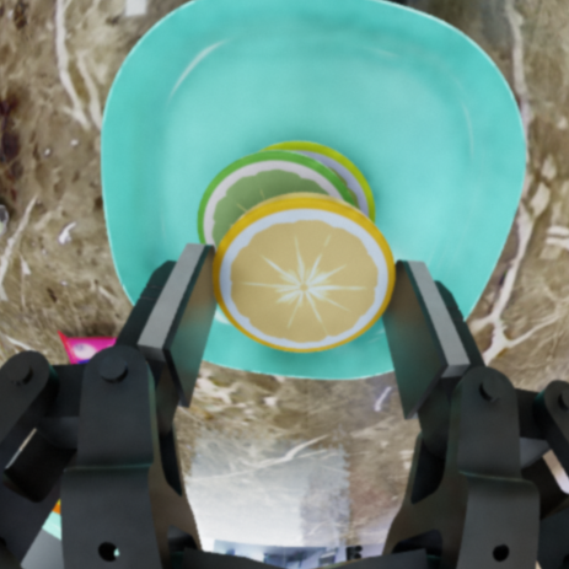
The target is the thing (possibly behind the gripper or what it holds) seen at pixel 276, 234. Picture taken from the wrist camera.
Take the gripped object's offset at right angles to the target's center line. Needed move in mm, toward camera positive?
7 mm
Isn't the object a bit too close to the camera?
No
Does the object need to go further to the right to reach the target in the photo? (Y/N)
N
